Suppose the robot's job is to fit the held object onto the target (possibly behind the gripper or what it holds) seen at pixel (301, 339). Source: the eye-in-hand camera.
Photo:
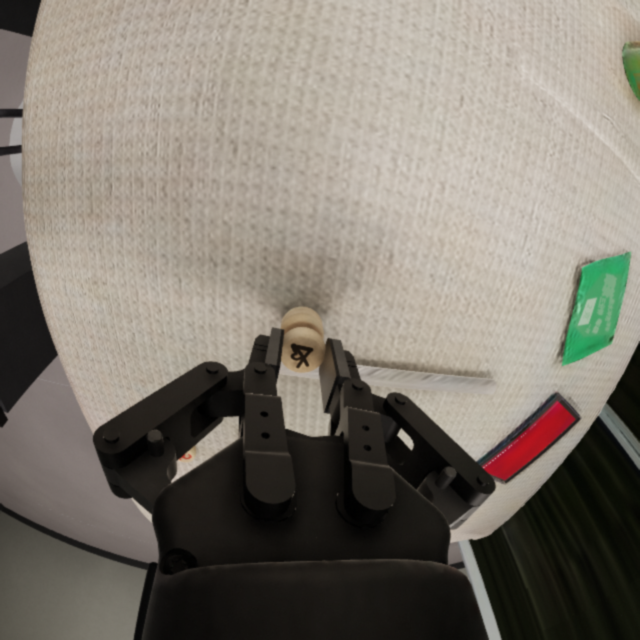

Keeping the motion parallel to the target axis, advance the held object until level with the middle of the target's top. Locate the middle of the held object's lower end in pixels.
(302, 342)

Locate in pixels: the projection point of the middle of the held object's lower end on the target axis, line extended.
(301, 342)

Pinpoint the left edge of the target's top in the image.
(280, 339)

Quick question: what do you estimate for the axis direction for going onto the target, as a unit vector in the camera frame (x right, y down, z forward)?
[-0.05, -0.47, 0.88]

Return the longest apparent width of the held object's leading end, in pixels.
43 px

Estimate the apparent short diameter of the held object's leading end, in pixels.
36 px

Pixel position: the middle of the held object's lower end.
(302, 344)

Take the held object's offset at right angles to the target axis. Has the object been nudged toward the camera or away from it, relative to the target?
Away from it

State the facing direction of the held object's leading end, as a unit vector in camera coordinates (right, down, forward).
[-0.06, -0.45, 0.89]

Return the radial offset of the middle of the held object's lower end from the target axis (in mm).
1.7 mm
